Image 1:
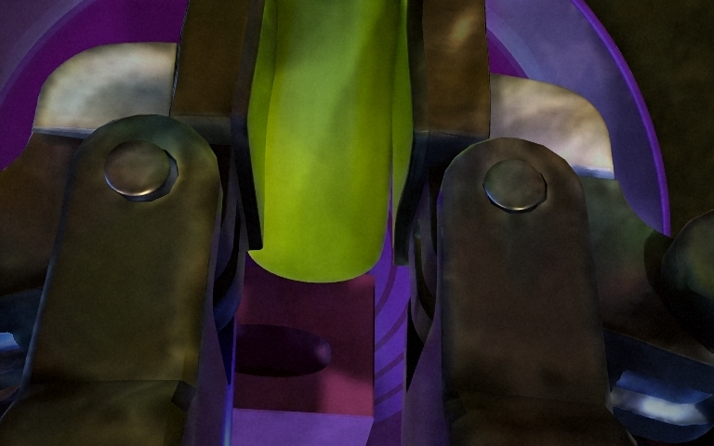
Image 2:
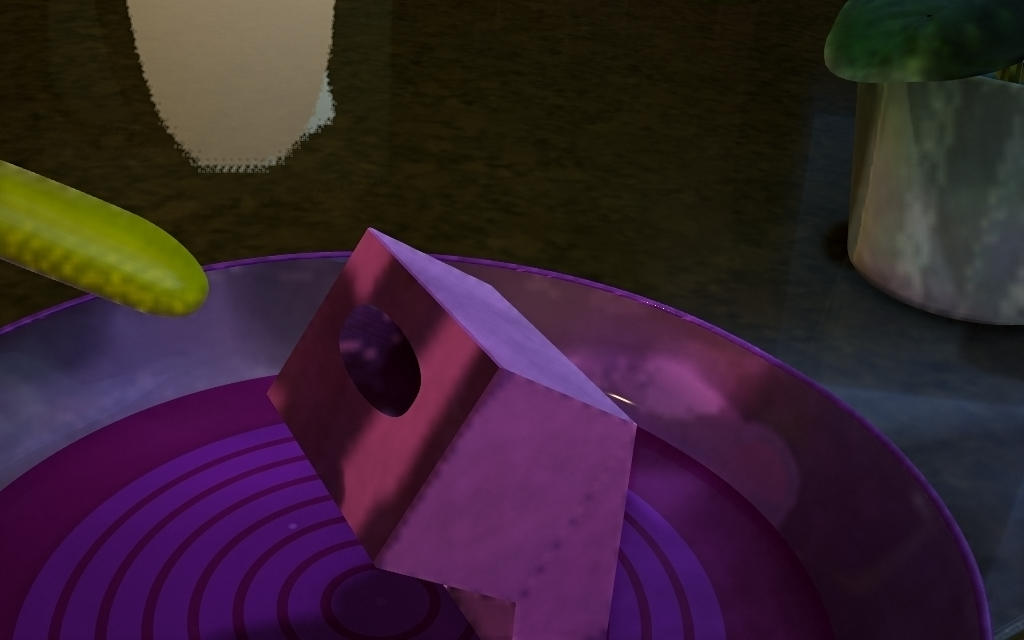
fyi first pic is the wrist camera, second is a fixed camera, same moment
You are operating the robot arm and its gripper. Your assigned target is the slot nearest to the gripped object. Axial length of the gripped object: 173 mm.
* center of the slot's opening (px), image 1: (267, 350)
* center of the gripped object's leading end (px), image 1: (311, 274)
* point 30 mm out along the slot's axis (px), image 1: (270, 271)
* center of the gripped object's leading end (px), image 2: (201, 285)
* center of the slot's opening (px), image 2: (378, 358)
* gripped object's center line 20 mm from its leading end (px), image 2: (66, 233)
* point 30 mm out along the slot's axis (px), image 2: (202, 289)
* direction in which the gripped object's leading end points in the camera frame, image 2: [0.70, 0.32, 0.64]
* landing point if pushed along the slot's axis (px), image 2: (353, 346)
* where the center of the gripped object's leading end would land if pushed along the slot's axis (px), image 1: (303, 343)

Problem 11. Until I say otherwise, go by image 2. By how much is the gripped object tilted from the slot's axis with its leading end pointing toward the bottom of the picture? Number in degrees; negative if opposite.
0

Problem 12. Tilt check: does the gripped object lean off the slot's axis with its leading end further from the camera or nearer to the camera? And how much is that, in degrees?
0 deg

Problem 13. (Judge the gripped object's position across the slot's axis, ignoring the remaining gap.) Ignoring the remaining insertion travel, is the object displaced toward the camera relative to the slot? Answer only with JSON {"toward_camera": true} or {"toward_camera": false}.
{"toward_camera": false}
